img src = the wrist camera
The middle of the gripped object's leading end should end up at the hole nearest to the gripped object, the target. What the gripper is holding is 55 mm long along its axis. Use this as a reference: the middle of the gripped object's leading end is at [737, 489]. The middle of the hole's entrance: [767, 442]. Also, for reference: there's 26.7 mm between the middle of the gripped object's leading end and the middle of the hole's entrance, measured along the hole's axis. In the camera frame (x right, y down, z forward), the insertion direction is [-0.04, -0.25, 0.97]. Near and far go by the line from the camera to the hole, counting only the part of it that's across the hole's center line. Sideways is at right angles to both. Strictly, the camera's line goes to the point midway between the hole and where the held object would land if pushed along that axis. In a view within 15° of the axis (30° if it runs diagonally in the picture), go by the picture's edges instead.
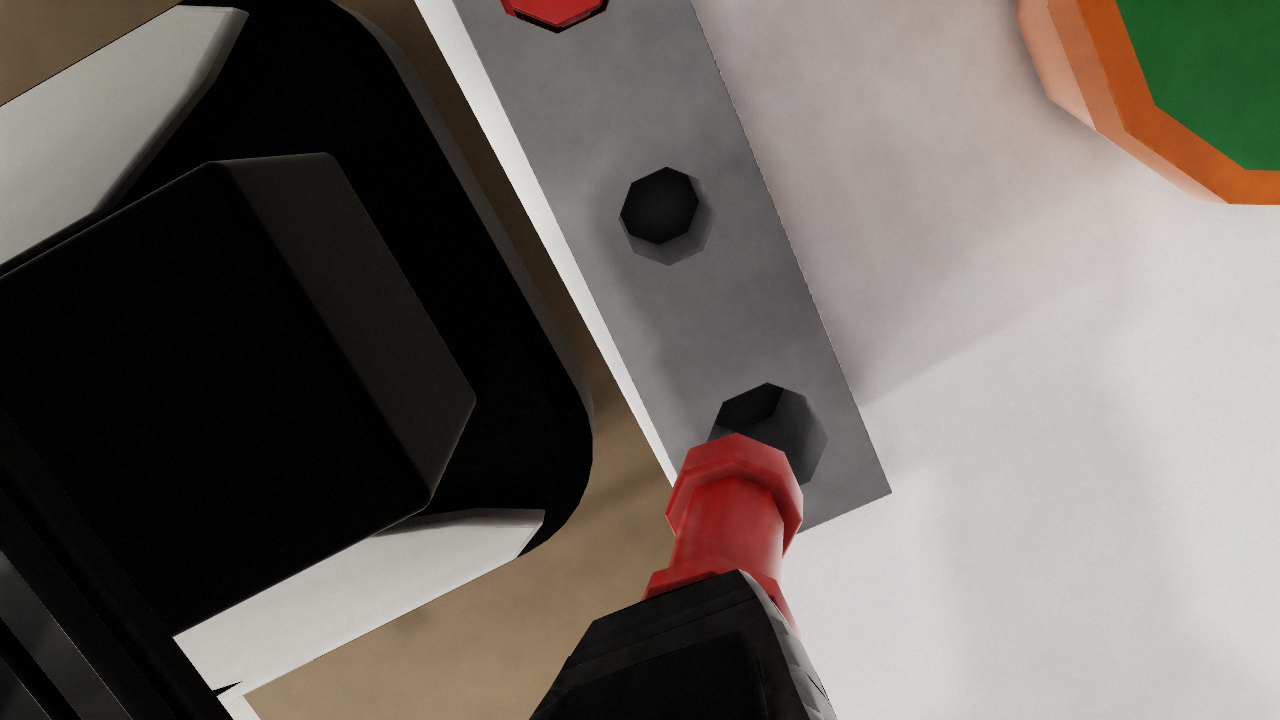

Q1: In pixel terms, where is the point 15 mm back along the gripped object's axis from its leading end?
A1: [729, 538]
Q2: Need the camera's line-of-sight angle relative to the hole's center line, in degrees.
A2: 22
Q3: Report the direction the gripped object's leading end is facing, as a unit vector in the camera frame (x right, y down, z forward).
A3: [0.17, -0.33, 0.93]
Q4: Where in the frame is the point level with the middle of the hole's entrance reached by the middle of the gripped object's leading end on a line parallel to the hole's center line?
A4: [716, 434]
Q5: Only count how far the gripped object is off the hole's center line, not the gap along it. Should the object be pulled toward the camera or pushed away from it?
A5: pushed
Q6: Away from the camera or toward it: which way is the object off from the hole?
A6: toward
